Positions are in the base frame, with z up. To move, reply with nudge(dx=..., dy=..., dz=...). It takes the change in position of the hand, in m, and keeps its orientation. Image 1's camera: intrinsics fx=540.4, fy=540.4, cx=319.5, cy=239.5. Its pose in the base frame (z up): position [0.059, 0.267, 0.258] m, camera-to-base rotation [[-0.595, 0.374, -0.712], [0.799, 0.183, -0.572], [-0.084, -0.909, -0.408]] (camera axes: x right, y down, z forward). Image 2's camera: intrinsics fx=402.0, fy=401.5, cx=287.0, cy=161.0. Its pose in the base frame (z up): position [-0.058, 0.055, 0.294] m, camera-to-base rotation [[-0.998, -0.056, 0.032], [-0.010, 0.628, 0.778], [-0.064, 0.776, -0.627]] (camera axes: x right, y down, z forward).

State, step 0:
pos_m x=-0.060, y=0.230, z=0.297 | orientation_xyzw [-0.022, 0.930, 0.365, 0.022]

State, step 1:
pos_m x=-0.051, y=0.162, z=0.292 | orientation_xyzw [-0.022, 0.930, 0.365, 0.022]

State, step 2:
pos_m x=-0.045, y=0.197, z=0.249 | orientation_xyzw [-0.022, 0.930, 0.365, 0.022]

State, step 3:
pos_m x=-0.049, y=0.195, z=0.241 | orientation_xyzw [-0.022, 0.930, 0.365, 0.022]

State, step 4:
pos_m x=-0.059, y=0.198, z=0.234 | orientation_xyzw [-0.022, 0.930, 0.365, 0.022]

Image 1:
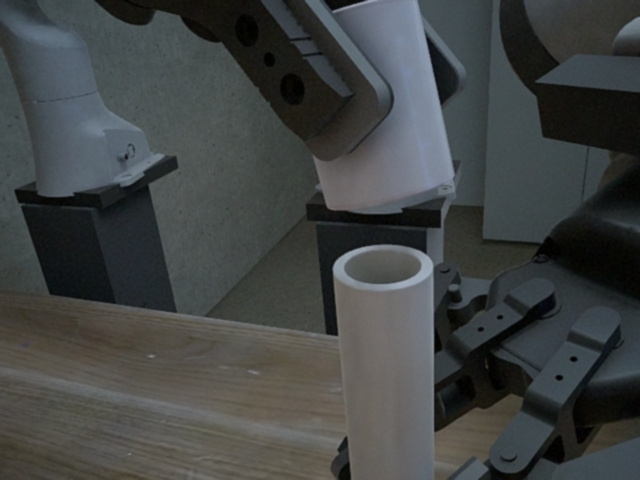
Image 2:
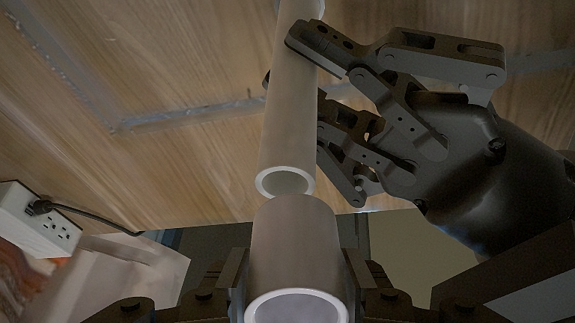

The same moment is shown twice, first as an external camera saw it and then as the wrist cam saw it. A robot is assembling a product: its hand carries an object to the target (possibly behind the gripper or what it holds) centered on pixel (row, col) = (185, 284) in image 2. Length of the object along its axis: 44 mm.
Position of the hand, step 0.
x=-0.060, y=0.230, z=0.297
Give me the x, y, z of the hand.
x=-0.059, y=0.198, z=0.234
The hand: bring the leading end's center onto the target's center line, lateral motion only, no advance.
nudge(dx=0.005, dy=0.000, dz=0.000)
